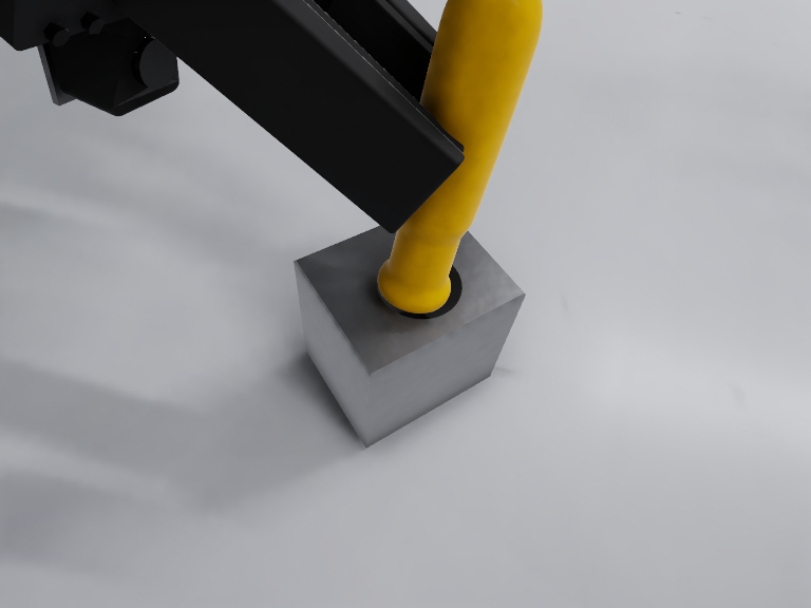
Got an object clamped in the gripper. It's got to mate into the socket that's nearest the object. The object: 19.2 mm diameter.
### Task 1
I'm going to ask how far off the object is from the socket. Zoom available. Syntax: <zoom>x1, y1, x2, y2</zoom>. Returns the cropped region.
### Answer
<zoom>170, 20, 590, 440</zoom>
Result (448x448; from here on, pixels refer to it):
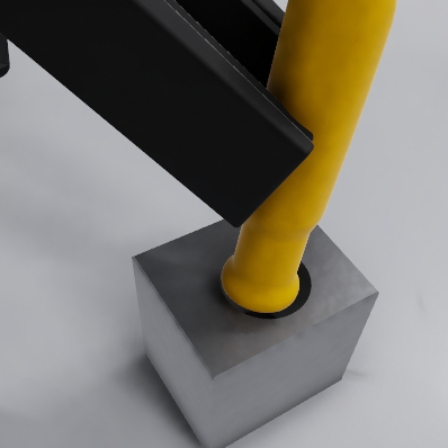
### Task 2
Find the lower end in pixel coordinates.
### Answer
x=258, y=286
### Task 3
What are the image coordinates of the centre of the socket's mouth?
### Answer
x=265, y=280
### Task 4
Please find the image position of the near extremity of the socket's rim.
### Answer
x=260, y=318
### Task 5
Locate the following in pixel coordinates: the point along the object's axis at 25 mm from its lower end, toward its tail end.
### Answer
x=282, y=206
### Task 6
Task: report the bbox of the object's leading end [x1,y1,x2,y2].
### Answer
[220, 259, 296, 315]
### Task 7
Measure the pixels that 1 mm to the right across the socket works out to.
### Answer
3.9
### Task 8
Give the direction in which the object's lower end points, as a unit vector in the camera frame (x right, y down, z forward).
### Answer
[-0.20, 0.68, 0.71]
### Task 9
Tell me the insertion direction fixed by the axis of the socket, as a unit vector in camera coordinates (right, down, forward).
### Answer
[-0.08, 0.57, 0.82]
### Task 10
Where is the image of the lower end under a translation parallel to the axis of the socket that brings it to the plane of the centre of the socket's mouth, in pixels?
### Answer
x=257, y=292
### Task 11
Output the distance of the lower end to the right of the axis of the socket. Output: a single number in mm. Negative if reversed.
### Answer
-2
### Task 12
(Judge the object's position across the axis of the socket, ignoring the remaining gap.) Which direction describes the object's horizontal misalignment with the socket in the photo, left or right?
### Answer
Left
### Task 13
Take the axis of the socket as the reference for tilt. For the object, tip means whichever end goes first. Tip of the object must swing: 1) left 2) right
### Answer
2
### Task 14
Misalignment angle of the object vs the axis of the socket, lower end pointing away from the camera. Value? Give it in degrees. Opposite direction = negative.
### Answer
-9
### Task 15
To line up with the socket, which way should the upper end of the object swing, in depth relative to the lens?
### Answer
Toward the lens
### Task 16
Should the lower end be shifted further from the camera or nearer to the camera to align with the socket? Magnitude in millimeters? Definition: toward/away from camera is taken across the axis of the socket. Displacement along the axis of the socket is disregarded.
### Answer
Further, 4 mm
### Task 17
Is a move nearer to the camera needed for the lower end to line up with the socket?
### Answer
No
